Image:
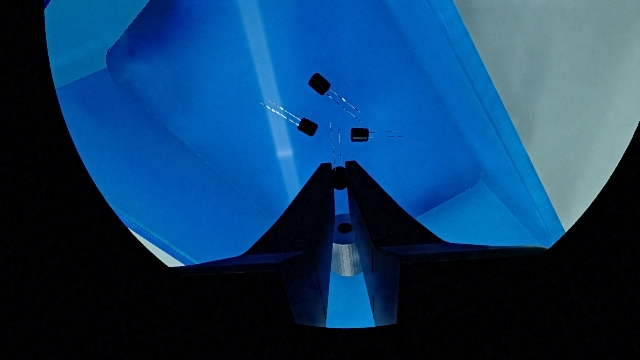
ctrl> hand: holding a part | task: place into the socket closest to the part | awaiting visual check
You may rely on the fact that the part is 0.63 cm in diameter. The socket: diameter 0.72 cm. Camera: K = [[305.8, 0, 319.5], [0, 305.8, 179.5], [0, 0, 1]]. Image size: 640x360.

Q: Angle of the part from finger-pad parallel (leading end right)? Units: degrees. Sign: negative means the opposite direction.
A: 0

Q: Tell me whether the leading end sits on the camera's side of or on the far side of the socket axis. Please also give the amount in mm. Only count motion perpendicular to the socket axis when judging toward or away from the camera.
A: Camera's side, 2.2 mm

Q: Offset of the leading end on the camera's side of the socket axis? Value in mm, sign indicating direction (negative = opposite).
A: 2.2

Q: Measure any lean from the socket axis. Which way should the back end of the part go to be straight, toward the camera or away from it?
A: Away from the camera, by 4°.

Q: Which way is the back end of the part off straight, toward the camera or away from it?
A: Toward the camera, by 4°.

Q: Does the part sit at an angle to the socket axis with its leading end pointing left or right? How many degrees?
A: Left, 1 deg

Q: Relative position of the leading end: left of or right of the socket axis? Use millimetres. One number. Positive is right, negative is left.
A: 0.1
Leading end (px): [340, 185]
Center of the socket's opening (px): [344, 228]
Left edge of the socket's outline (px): [337, 228]
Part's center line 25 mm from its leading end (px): [335, 131]
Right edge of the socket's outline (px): [352, 227]
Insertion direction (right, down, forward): [0.13, 0.83, 0.54]
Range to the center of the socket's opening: 14.3 cm
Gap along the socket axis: 25.3 mm
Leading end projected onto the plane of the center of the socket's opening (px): [345, 231]
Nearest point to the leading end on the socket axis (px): [339, 182]
